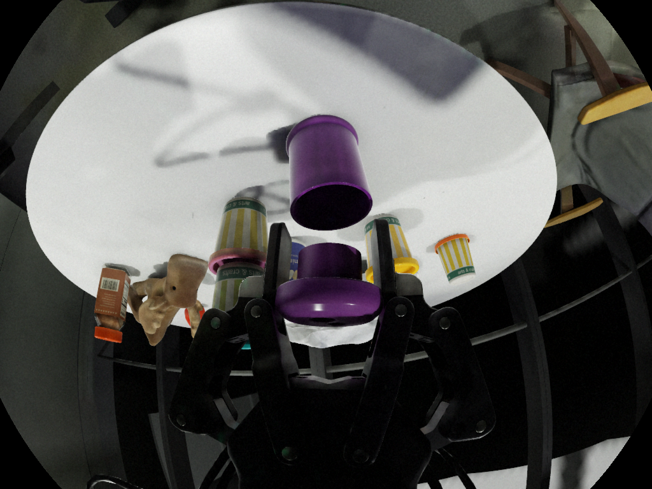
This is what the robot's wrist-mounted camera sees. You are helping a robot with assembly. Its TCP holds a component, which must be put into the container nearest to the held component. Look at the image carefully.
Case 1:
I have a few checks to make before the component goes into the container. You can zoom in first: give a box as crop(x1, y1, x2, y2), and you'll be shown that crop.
crop(220, 130, 430, 340)
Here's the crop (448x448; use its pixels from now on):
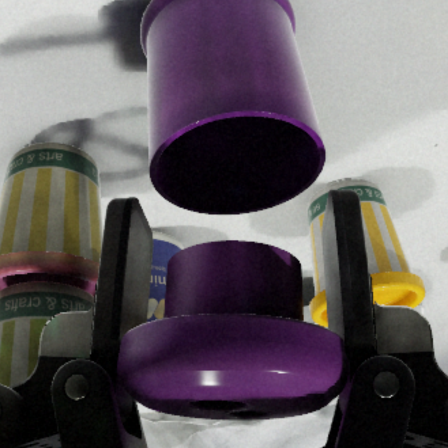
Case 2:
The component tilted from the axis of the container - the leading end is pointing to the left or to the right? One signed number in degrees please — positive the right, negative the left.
7
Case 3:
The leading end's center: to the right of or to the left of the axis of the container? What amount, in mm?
3.8 mm left
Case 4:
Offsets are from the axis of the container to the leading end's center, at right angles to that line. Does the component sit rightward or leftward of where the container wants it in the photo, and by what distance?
Leftward, 3.8 mm
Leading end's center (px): (234, 270)
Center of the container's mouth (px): (238, 170)
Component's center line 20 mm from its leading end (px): (232, 360)
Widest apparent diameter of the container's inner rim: 163 px
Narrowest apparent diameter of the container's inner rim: 93 px
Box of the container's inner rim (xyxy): [156, 116, 318, 212]
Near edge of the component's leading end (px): (229, 240)
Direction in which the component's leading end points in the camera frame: [0.02, -0.89, 0.45]
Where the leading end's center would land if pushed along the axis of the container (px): (222, 172)
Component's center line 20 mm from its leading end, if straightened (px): (245, 360)
